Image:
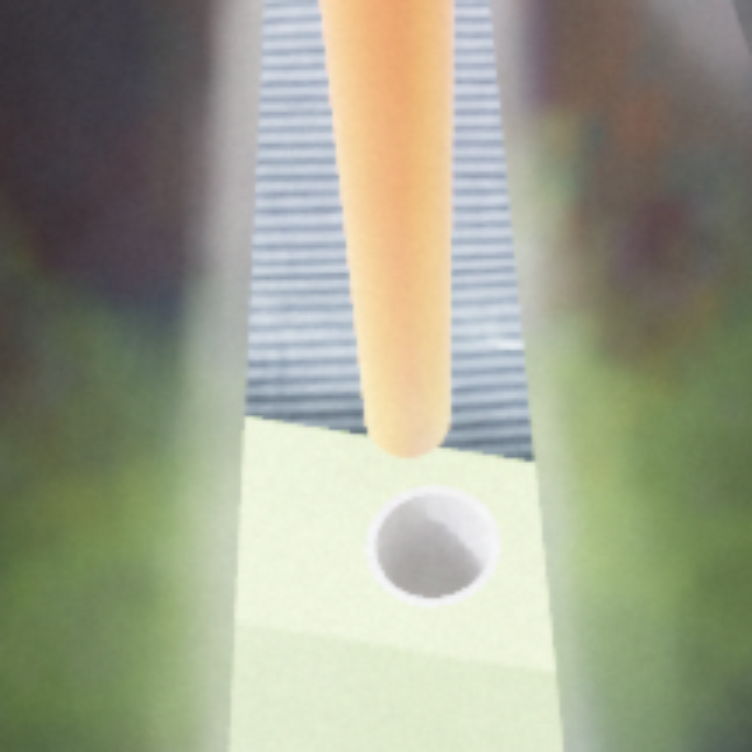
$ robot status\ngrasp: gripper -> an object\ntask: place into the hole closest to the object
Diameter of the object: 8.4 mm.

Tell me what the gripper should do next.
Tilt the object's back end 13° further from the camera, pivoting on its leading end. Move the object 1.6 mm to the right and 2.7 mm nearer to the camera. Then slide it straight in.
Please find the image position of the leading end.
[407, 419]
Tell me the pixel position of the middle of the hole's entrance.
[433, 545]
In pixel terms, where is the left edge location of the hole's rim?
[375, 550]
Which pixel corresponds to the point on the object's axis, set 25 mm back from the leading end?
[404, 344]
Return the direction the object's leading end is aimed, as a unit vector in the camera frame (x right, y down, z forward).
[-0.10, 0.26, 0.96]
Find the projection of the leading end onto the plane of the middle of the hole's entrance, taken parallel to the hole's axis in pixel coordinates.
[417, 524]
